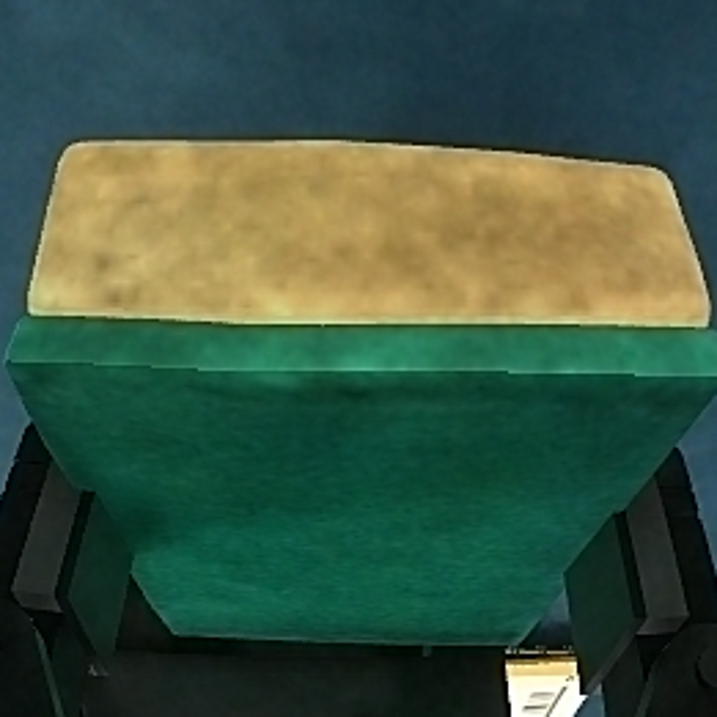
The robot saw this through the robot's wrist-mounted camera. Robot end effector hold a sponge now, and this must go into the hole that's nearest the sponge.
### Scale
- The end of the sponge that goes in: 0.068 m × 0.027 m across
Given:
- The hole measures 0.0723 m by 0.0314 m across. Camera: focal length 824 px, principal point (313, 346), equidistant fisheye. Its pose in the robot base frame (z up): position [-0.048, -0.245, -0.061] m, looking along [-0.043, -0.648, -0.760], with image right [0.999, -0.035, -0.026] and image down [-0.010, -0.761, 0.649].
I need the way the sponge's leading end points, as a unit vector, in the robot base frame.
[-0.02, -0.96, -0.27]

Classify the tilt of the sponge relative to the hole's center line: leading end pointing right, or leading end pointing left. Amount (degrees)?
Right, 0.7°

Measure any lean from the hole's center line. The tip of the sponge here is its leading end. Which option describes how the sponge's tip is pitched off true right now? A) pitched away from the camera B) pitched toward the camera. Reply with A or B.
A

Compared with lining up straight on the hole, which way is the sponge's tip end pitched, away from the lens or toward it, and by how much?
Away from the lens, 15.9°

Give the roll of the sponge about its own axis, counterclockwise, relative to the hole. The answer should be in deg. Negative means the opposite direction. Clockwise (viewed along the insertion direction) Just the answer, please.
-1.4

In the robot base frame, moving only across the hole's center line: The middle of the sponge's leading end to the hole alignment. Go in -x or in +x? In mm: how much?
-x, 19.6 mm

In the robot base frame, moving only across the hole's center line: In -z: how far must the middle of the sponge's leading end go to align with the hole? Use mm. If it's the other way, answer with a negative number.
1.3

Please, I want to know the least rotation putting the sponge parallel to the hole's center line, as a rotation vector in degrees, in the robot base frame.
[-16, 0, 1]

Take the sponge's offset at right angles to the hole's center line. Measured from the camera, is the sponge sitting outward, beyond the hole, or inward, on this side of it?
Inward
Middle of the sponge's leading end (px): (346, 582)
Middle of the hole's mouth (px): (249, 589)
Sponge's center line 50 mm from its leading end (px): (351, 477)
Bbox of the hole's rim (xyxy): [65, 524, 432, 656]
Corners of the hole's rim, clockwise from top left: (94, 524), (423, 527), (432, 656), (65, 646)
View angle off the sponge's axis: 17.2°
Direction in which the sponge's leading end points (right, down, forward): [0.02, 0.55, 0.83]
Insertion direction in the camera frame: [0.04, 0.76, 0.65]
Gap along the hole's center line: 4.9 mm
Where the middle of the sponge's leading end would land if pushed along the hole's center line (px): (346, 595)
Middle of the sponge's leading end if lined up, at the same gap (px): (247, 576)
